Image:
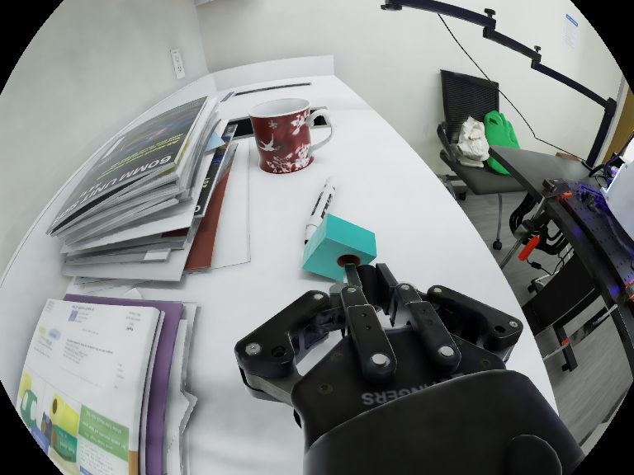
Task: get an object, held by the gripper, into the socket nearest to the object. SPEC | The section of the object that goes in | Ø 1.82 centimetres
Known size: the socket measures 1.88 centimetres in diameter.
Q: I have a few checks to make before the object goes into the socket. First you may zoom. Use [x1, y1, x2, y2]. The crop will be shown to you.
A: [310, 220, 410, 320]
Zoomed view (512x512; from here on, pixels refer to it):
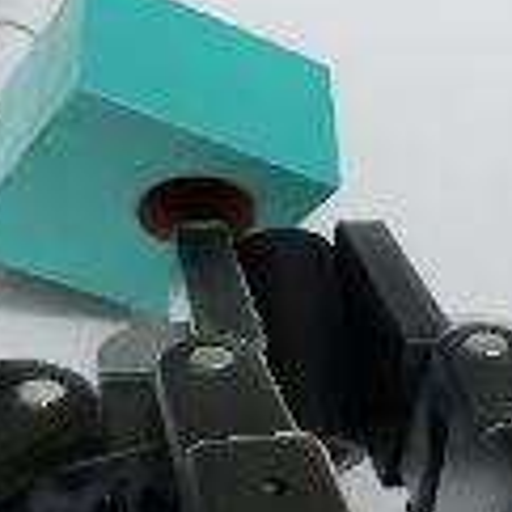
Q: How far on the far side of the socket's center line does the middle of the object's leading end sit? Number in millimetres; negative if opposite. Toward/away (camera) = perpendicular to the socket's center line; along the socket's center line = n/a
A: -4.8
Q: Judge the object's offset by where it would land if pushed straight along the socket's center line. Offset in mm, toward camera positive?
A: 4.8 mm
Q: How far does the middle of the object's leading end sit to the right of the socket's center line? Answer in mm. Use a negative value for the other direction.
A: 12.0
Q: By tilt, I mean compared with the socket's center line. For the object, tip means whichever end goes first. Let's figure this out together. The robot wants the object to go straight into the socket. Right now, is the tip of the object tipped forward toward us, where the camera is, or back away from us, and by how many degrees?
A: Forward toward us, 5 degrees.
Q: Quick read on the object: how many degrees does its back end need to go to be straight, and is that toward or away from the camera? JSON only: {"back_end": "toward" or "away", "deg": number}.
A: {"back_end": "toward", "deg": 5}
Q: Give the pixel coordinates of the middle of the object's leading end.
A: (277, 255)
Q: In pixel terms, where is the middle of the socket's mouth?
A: (196, 213)
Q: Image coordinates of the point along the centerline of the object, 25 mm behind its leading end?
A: (297, 413)
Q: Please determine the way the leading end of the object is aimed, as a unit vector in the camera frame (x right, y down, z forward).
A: [-0.01, -0.78, 0.62]
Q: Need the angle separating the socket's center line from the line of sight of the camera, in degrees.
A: 53°
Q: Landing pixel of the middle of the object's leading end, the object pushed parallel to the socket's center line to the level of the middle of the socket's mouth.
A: (274, 192)
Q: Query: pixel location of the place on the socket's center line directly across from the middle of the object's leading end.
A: (196, 275)
